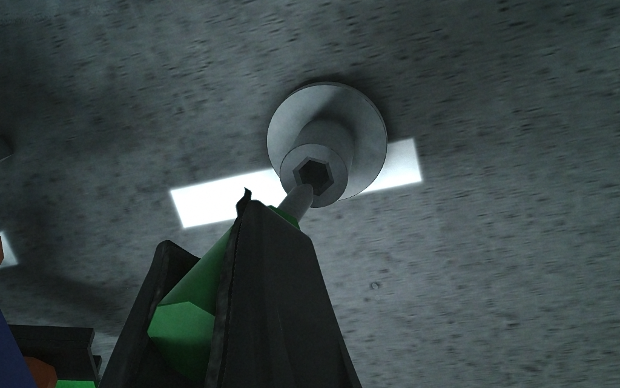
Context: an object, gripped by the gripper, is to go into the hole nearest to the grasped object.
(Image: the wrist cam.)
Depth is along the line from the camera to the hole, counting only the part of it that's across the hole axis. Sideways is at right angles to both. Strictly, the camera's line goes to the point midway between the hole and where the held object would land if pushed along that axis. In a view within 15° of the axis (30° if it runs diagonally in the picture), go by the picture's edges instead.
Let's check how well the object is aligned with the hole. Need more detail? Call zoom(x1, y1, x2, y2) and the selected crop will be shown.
zoom(260, 140, 360, 240)
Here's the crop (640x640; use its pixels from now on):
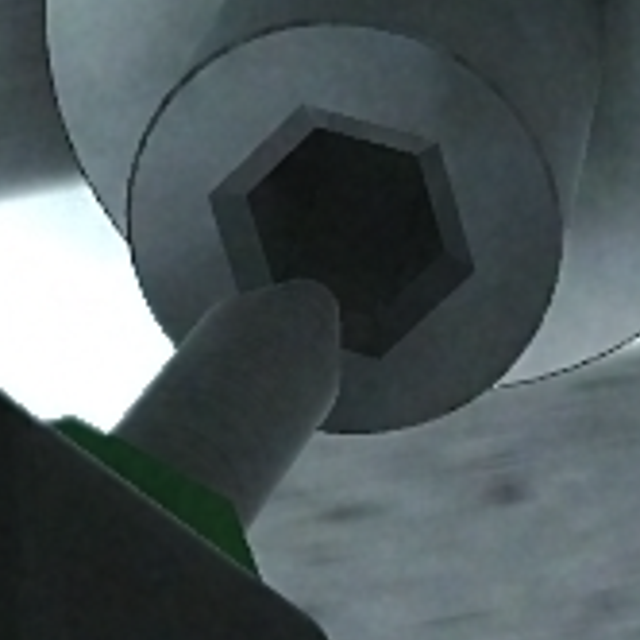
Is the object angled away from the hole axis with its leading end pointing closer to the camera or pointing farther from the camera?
Closer
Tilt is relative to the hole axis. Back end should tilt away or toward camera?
toward
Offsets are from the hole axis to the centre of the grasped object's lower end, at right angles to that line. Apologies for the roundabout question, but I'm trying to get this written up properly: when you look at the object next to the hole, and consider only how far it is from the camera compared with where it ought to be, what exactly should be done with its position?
Move it farther from the camera
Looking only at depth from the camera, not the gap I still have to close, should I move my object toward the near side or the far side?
Toward the far side.
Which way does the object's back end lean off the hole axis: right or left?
Left
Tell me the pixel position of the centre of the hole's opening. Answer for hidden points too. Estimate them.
[342, 233]
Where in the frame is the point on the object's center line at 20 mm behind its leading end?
[173, 487]
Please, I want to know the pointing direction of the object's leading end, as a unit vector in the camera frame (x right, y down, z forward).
[0.27, -0.37, 0.89]
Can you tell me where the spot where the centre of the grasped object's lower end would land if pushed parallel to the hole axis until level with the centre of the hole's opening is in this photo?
[345, 216]
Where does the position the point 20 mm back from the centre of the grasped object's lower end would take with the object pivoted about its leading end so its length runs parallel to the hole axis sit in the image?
[235, 488]
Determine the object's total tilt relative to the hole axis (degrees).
8°
